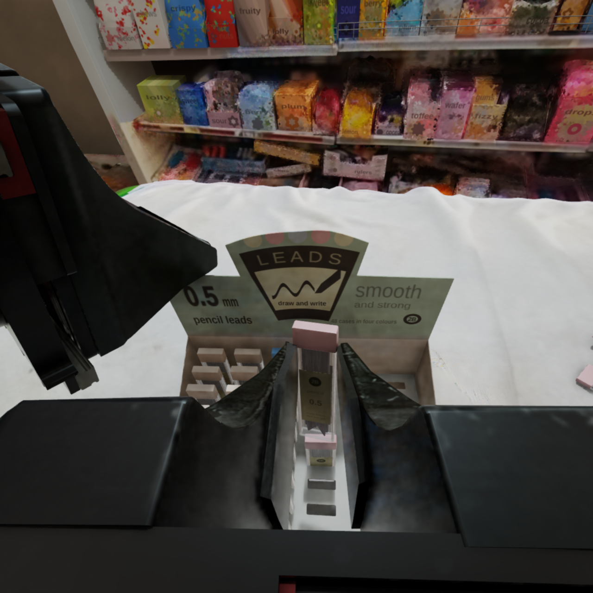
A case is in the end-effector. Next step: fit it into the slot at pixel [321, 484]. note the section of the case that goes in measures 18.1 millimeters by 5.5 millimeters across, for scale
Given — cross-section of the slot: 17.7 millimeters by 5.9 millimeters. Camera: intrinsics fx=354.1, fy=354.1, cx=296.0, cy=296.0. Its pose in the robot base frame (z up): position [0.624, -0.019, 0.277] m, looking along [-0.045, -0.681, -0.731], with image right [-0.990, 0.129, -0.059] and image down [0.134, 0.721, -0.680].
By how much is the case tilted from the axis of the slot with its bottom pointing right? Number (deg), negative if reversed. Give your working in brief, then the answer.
Bottom at (317, 434)
50 mm back along its center line: (315, 367)
If it were straight, that would be at (315, 387)
The difference has a component of 1.3 px right
At about 2.35 px/mm, that's 1.3 / 2.35 = 0.6 mm
Its upper end leans asin(0.6 / 50) = 1° that way, so its bottom points left
Final answer: -1
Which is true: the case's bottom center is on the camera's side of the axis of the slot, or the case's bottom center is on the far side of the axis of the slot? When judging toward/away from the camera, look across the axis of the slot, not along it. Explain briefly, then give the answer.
Bottom at (317, 434), slot at (321, 484)
Gap along the axis ≈ 59.4 mm
Pushed straight in, it lands at (318, 471)
Its miss has a component of 13.1 px away from the camera
Scale that way ≈ 1.71 px/mm
Offset = 13.1 / 1.71 = 7.7 mm
Final answer: Far side
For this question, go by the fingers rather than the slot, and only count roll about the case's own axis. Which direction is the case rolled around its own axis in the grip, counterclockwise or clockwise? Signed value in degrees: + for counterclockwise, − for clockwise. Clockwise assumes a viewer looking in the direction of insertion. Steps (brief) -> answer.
Across its bottom, its midline runs from (300, 431) to (334, 438)
Square in the fingers, that would run from (299, 434) to (334, 434)
So it's rolled about 12° clockwise
Final answer: -12
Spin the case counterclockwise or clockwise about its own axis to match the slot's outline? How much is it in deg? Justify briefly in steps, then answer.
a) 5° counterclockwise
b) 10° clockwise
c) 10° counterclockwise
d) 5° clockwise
Across its bottom, its midline runs from (300, 431) to (334, 438)
Matched to the slot, that would run from (299, 433) to (334, 435)
So it's rolled about 10° clockwise
Final answer: c
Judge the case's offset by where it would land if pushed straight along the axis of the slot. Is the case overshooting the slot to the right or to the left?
left
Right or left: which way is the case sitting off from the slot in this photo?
left
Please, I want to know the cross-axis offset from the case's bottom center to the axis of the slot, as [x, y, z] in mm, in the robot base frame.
[-0.5, 7.8, 0.0]
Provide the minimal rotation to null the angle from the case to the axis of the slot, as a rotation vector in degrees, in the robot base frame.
[-11, 2, 0]
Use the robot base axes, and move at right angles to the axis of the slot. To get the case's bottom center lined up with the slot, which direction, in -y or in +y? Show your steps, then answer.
Move right ≈ 1.5 mm, along [-0.99, 0.14, 0.00]
Move away from the camera ≈ -7.7 mm, along [-0.14, -0.99, 0.00]
y: 1.5 × 0.14 + -7.7 × -0.99 = 7.8 mm
Final answer: +y
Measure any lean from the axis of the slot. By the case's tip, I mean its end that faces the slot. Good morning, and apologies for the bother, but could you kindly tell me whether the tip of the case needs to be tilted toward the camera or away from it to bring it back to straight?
Away
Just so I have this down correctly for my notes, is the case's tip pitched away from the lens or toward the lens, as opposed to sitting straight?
Toward
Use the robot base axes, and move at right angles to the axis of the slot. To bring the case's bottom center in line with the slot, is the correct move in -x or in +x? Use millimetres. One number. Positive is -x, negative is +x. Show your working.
Move right ≈ 1.5 mm, along [-0.99, 0.14, 0.00]
Move away from the camera ≈ -7.7 mm, along [-0.14, -0.99, 0.00]
x: 1.5 × -0.99 + -7.7 × -0.14 = -0.4 mm
Final answer: 0.4
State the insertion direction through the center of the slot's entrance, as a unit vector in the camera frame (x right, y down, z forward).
[0.06, 0.68, 0.73]
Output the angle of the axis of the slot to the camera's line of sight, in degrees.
15°
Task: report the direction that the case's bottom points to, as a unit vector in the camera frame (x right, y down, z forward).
[0.04, 0.81, 0.58]
